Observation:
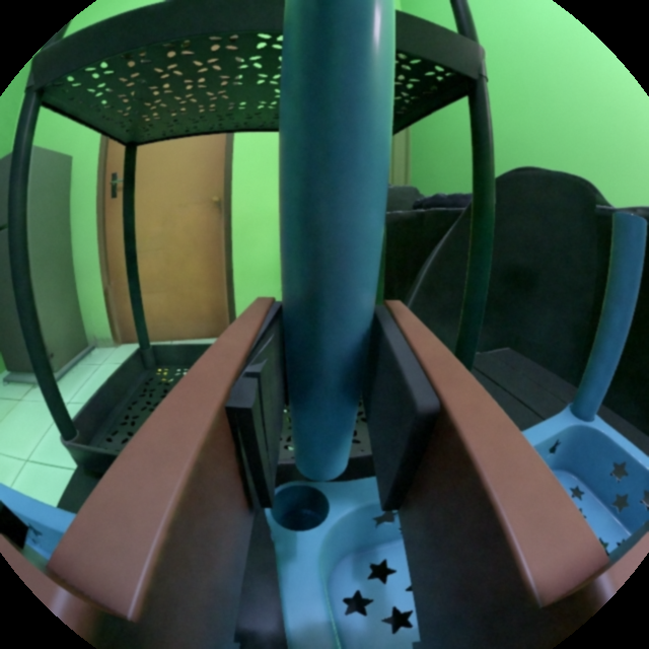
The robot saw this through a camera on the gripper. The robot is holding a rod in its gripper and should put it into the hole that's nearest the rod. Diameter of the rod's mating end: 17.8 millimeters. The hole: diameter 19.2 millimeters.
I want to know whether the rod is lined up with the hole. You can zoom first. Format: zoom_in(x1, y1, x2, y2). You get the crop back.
zoom_in(250, 260, 550, 560)
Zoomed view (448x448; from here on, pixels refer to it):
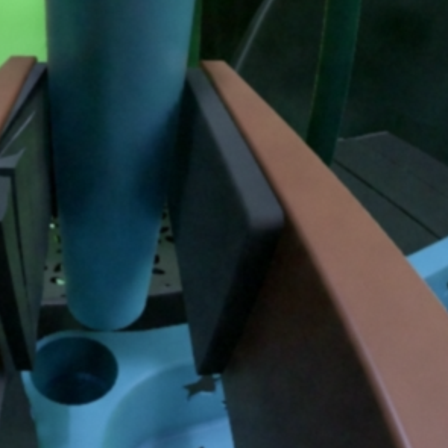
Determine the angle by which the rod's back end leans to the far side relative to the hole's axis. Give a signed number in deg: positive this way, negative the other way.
-8
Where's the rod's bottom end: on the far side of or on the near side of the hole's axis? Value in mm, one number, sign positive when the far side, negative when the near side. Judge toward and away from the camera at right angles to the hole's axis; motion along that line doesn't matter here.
11.9
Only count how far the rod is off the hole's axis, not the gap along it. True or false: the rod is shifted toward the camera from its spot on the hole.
False
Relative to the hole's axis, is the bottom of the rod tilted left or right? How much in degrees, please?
0°
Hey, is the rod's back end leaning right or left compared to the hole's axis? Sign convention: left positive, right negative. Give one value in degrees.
0
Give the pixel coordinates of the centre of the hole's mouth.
(73, 368)
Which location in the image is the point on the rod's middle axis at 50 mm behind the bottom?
(114, 106)
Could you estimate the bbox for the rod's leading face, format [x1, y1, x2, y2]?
[66, 270, 145, 333]
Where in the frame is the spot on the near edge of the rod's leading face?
(107, 333)
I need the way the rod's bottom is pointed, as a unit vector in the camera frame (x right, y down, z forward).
[-0.03, 0.88, 0.46]
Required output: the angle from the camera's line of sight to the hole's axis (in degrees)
32°
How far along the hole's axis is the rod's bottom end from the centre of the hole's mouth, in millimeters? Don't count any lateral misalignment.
10.6 mm
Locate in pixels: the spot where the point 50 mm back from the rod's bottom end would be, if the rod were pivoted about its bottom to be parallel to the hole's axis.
(110, 88)
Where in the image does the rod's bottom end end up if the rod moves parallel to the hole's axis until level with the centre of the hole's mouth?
(105, 328)
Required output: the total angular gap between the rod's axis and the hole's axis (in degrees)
8°
